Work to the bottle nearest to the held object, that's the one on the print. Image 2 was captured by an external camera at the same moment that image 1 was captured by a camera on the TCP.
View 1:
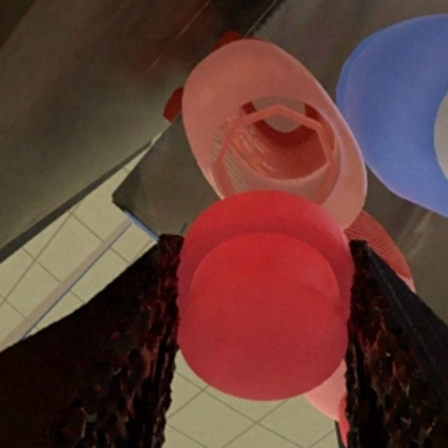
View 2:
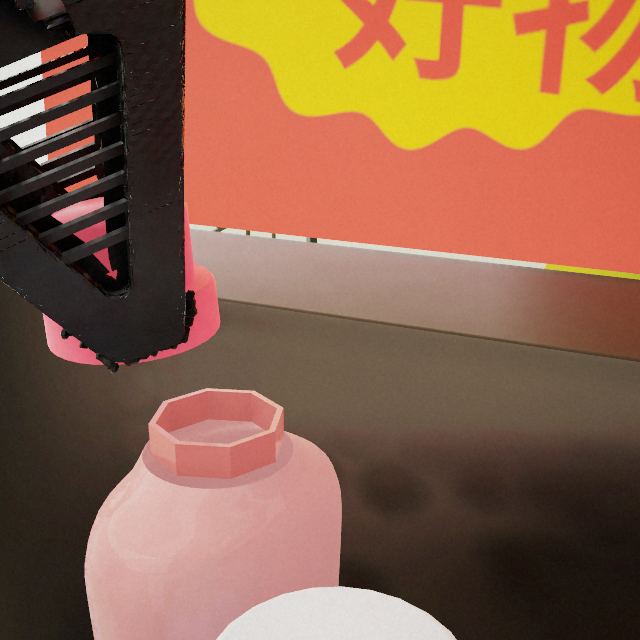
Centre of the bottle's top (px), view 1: (275,169)
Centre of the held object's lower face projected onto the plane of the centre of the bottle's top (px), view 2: (142,421)
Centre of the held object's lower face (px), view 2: (135,330)
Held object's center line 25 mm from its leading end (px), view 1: (262,340)
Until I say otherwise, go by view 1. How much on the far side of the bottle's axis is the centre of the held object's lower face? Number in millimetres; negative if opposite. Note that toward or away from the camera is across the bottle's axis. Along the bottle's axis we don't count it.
16.7
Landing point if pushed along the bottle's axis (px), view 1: (267,232)
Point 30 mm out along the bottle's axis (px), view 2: (212,289)
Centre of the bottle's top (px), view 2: (217,415)
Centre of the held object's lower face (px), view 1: (265,269)
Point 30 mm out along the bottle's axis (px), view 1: (276,207)
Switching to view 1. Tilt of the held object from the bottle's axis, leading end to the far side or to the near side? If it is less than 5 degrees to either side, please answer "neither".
neither
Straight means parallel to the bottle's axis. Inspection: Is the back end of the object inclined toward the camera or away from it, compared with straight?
The back end is inclined 3° away from the camera.
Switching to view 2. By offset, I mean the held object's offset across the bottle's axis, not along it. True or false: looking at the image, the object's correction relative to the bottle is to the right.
True
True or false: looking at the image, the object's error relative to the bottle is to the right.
False
